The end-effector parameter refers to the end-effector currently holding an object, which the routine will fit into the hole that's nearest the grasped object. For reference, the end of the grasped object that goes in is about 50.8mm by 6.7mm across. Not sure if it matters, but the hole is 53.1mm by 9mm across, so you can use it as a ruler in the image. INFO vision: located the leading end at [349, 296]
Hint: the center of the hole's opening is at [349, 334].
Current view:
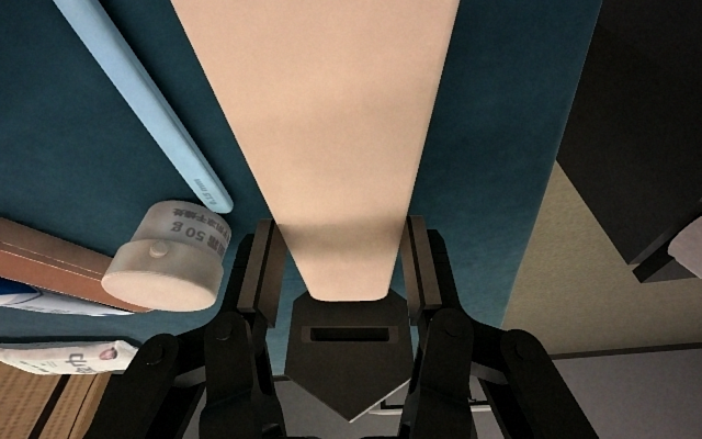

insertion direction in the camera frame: [0.03, 0.60, 0.80]
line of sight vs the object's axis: 18°

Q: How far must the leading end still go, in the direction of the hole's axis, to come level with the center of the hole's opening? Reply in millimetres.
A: Unclear when looking along the axis: about 2 to 23 mm. A side view would settle it.
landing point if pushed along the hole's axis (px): [349, 301]

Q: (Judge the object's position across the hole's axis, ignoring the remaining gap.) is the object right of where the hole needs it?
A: yes

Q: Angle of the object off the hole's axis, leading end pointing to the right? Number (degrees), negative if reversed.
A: 1

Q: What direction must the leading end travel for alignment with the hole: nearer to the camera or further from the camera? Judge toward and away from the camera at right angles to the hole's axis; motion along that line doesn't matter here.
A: nearer

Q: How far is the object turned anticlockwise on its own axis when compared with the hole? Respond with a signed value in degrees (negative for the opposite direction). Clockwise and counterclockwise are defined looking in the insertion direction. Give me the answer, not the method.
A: 1

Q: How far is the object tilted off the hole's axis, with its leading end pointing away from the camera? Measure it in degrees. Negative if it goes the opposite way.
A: 4

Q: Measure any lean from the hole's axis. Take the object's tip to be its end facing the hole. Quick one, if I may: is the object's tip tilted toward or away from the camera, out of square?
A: Away
